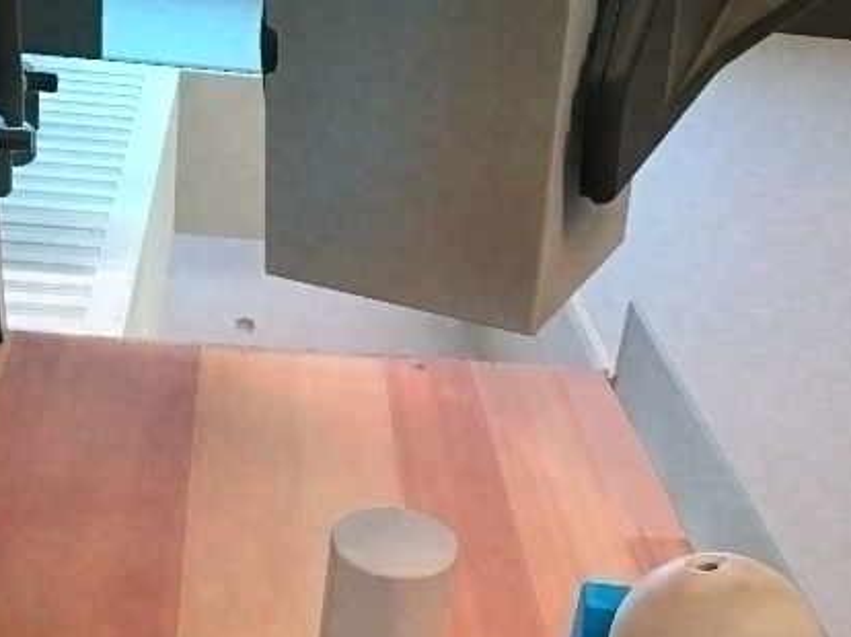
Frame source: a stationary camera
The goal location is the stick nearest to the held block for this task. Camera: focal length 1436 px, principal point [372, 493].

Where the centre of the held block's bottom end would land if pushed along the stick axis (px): [408, 552]
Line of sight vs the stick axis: 58°
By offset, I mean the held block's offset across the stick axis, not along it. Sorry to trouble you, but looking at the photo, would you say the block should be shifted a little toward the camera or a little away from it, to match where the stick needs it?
away
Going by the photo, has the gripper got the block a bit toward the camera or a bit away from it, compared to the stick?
A bit toward the camera, 2 mm.
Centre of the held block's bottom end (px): [450, 258]
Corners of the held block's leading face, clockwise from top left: [261, 275], [381, 193], [624, 243], [535, 339]
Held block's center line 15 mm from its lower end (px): [461, 112]
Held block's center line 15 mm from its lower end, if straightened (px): [471, 112]
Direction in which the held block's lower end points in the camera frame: [-0.04, 0.85, 0.52]
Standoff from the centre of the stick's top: 36 mm
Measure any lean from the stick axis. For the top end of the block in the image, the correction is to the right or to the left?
right
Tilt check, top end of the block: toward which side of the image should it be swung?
Right
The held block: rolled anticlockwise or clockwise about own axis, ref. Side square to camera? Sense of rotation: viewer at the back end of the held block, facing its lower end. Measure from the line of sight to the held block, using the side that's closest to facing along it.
Clockwise
